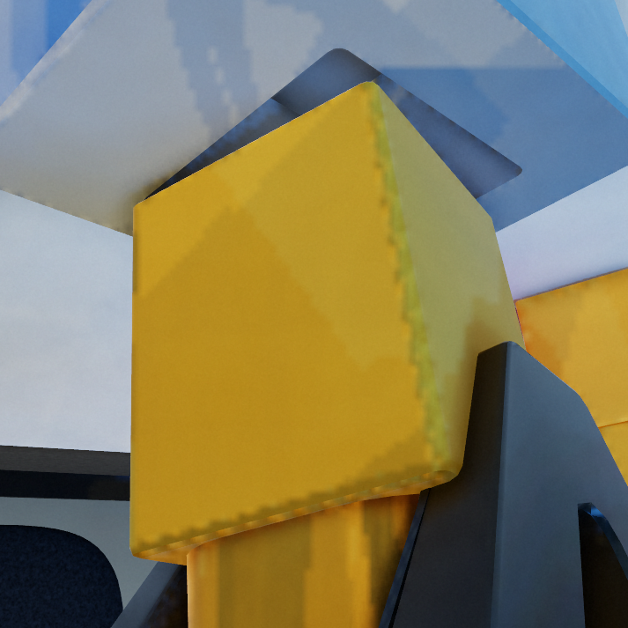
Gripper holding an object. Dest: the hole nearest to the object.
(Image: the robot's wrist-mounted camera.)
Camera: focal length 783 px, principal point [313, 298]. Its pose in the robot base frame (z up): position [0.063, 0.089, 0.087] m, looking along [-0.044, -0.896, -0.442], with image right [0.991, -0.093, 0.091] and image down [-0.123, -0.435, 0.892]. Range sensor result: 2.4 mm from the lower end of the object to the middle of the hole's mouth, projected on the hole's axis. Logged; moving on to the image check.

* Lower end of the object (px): [321, 213]
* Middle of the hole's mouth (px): [334, 186]
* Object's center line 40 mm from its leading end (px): [368, 571]
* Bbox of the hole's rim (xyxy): [139, 43, 526, 277]
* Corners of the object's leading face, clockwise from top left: [127, 206], [371, 74], [494, 219], [288, 305]

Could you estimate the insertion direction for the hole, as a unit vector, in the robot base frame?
[0.00, 0.00, -1.00]

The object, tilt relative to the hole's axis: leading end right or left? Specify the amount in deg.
Left, 1°

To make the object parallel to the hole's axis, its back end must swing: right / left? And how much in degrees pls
Left, 1°

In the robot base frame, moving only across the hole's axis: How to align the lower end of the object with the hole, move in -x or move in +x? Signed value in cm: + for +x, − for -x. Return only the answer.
0.19

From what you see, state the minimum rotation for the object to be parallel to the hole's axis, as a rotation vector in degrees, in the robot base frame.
[3, -1, 0]

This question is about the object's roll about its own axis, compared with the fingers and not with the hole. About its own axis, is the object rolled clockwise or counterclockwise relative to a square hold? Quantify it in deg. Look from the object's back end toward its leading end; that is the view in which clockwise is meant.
Clockwise, 12°

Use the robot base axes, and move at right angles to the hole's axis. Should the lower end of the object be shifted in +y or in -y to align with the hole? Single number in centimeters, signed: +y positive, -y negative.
0.15

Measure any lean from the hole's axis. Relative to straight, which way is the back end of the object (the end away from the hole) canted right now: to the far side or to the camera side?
Camera side

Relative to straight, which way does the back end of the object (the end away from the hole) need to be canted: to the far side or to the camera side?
Far side

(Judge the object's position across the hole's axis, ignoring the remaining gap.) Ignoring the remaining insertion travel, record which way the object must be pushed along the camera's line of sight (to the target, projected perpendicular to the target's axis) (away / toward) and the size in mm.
Toward, 1.5 mm

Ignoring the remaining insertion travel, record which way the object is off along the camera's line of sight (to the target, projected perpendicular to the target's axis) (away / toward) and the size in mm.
Away, 1.5 mm

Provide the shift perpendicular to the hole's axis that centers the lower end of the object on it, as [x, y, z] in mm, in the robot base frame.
[1.9, 1.5, 0.0]

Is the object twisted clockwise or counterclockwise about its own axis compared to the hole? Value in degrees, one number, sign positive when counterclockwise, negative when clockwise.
-13
